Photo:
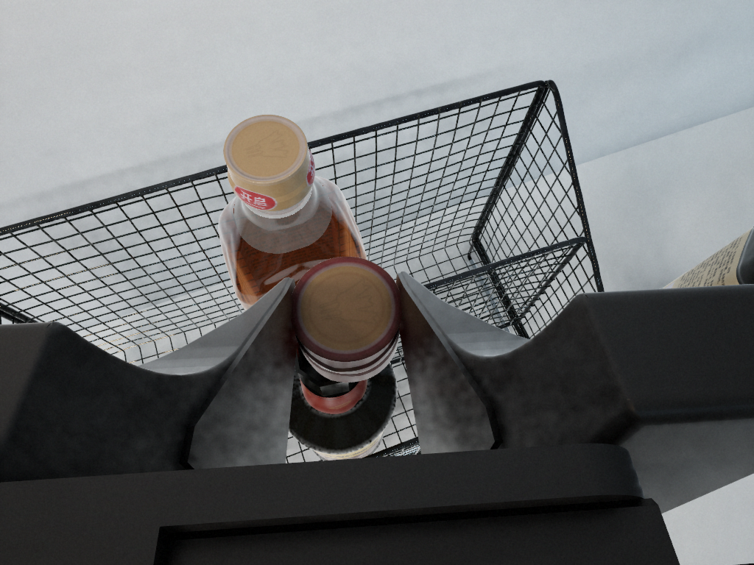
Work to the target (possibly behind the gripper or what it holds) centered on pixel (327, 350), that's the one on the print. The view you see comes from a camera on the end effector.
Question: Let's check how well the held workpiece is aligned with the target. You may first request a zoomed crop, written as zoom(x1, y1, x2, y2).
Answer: zoom(240, 230, 440, 430)
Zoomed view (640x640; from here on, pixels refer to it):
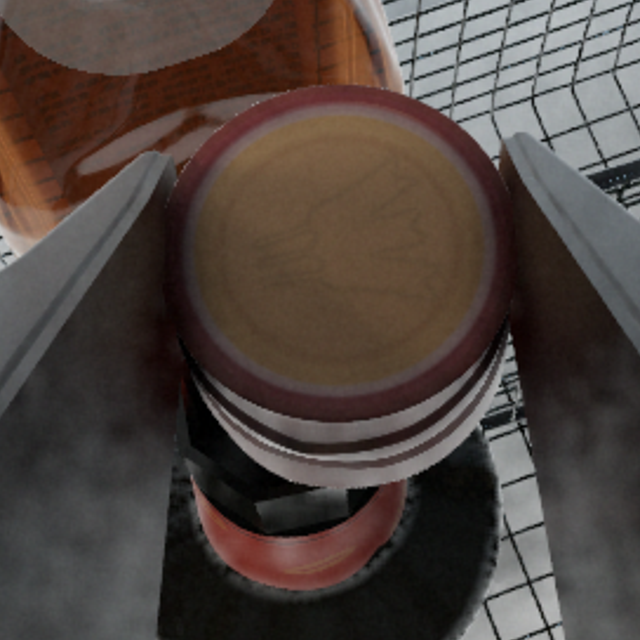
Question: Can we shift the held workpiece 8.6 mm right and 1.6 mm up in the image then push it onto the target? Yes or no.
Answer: No. That move goes the wrong way. Tilt the held workpiece's top 2° down in the image, pivoting on its bottom. Move the held workpiece 8.6 mm left and 1.6 mm up in the image. Then push it straight on.
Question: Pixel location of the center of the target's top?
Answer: [280, 385]
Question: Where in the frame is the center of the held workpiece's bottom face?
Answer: [349, 335]
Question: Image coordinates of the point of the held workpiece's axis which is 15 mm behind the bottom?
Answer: [342, 282]
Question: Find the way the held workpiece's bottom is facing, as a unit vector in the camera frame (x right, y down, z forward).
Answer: [-0.01, 0.42, 0.91]
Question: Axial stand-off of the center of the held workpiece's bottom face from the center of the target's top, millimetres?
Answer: 26.0 mm
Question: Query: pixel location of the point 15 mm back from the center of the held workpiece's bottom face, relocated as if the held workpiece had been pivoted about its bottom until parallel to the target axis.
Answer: [345, 288]
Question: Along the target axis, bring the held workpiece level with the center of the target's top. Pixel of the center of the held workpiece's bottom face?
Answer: [354, 399]
